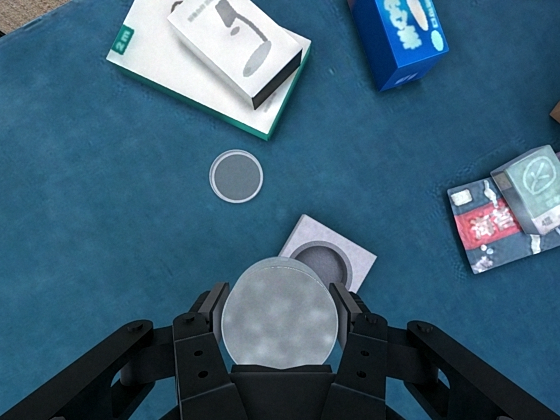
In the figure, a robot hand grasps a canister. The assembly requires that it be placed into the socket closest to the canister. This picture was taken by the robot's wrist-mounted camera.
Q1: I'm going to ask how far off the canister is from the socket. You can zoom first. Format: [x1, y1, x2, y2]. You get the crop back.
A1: [160, 160, 380, 380]
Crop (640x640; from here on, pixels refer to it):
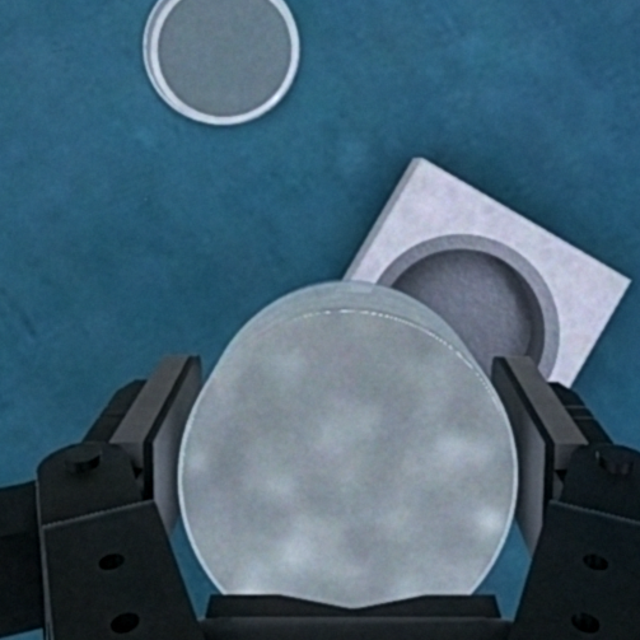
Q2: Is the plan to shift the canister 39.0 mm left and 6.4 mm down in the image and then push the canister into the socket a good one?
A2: No. That move goes the wrong way. Shift the canister 39.0 mm right and 6.4 mm down in the image. Then slide it straight in.
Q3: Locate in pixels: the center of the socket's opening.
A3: [461, 333]
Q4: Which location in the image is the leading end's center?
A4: [346, 413]
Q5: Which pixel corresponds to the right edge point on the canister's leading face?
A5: [479, 412]
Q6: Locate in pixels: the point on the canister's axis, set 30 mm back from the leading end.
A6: [348, 476]
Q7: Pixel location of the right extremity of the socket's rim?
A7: [545, 333]
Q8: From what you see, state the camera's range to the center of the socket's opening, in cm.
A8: 26.0 cm
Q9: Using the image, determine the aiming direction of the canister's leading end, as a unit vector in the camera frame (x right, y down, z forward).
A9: [-0.02, 0.02, 1.00]
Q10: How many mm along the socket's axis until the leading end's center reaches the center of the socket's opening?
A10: 97.4 mm
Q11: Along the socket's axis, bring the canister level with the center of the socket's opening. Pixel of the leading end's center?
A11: [347, 314]
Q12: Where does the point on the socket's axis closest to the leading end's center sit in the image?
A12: [533, 444]
